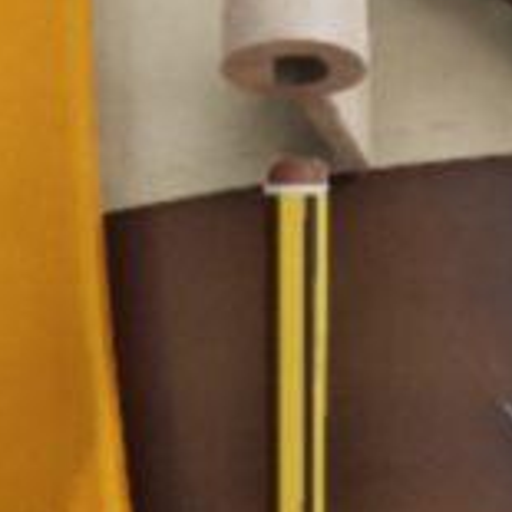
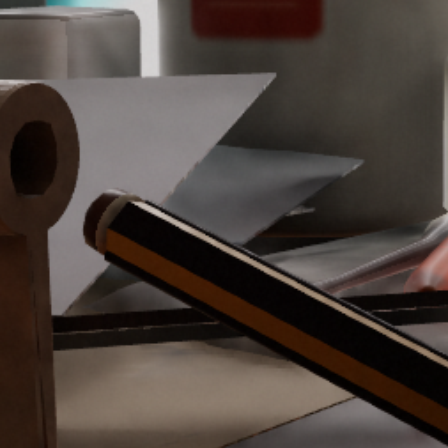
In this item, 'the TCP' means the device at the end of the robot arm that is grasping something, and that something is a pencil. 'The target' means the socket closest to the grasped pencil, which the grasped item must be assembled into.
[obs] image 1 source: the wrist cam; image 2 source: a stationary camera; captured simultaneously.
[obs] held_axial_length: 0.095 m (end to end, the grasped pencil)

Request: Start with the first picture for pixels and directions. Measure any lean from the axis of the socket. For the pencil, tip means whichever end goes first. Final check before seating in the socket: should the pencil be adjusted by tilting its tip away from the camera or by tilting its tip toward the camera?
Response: It should be adjusted by tilting its tip 19° away from the camera.
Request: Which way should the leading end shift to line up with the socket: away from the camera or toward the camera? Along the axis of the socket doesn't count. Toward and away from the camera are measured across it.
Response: Toward
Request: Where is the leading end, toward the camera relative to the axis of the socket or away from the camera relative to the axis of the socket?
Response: Away
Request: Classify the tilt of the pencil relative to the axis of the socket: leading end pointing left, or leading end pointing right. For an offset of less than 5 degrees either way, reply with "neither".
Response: neither
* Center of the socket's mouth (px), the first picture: x=293, y=71
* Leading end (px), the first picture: x=296, y=158
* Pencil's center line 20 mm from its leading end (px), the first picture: x=295, y=334
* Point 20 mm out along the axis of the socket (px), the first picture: x=293, y=249
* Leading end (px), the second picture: x=98, y=214
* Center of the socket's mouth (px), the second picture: x=33, y=159
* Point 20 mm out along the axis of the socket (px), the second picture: x=199, y=169
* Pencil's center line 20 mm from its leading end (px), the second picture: x=251, y=295
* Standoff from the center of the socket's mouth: 8.4 mm
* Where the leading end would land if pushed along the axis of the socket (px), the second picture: x=30, y=209
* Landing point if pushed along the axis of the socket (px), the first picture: x=296, y=89
